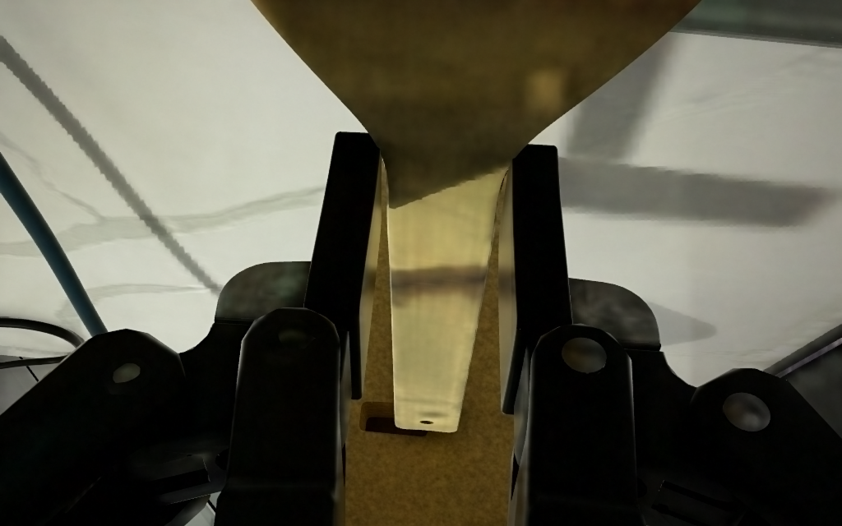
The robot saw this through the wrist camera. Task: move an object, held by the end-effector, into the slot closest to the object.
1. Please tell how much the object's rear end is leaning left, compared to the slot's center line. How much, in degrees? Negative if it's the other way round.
0

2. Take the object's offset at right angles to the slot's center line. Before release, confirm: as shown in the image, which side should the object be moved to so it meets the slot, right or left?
Left

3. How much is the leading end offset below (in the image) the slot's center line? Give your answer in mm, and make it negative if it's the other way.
1.1

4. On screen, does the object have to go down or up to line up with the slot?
Up

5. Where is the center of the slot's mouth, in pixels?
(394, 418)

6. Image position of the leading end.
(426, 420)

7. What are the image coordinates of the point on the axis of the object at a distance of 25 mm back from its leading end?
(428, 402)

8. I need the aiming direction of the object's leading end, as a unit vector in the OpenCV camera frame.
[-0.01, 0.40, 0.92]

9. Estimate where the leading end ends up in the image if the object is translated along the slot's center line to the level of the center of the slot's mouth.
(426, 421)

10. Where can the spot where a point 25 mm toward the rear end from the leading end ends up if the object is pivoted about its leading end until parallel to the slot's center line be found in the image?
(427, 408)
